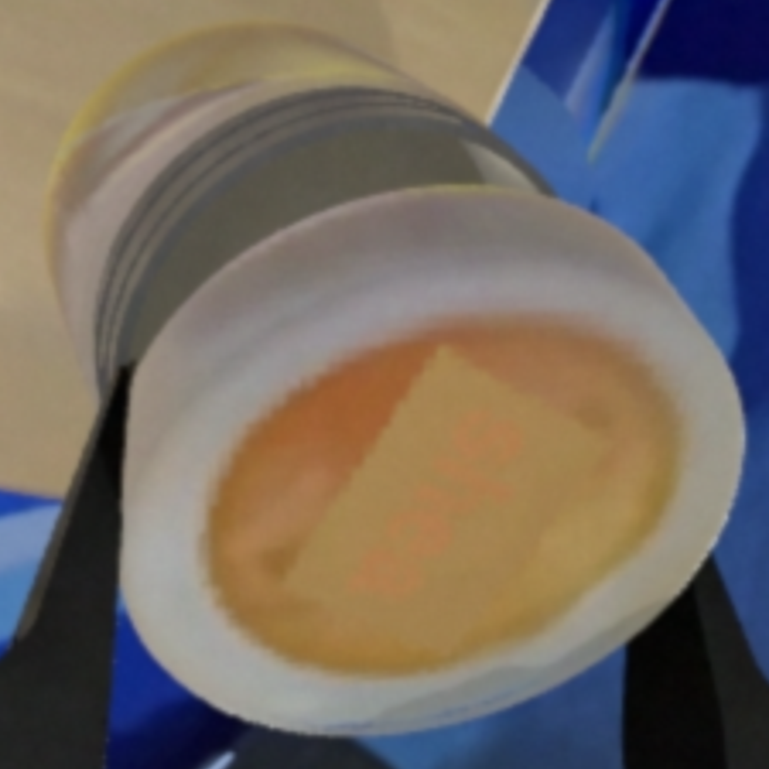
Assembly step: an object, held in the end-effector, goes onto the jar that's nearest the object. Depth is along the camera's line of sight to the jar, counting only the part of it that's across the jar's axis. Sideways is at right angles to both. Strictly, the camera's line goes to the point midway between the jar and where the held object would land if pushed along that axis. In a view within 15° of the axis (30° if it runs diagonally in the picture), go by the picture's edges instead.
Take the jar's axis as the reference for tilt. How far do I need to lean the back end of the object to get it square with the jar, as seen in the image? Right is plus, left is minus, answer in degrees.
13.6°
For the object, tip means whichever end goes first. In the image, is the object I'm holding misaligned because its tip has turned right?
Yes
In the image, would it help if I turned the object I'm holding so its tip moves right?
No
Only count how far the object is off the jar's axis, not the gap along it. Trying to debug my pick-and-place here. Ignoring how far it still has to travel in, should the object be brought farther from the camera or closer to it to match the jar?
Closer
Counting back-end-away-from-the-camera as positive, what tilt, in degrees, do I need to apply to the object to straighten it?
-3.3 degrees
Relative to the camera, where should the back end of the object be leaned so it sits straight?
Toward the camera
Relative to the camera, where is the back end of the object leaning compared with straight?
Away from the camera
